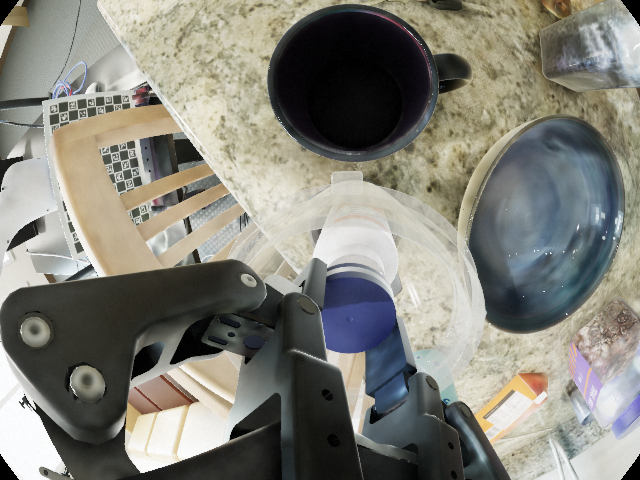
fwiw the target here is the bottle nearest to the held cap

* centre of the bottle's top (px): (354, 282)
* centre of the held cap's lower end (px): (349, 302)
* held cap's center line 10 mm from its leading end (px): (349, 314)
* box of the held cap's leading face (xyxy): [305, 262, 393, 337]
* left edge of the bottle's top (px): (323, 280)
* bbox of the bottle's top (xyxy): [323, 254, 385, 307]
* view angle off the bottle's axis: 30.5 degrees
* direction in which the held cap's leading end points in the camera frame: [0.10, -0.30, 0.95]
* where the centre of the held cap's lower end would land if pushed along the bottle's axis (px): (351, 284)
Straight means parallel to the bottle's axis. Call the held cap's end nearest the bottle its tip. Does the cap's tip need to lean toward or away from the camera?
It needs to lean toward the camera.
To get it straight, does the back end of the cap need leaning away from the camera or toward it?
Away from the camera
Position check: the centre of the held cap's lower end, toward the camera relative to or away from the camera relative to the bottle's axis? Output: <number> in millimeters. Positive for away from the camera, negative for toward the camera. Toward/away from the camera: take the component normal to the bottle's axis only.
1.5
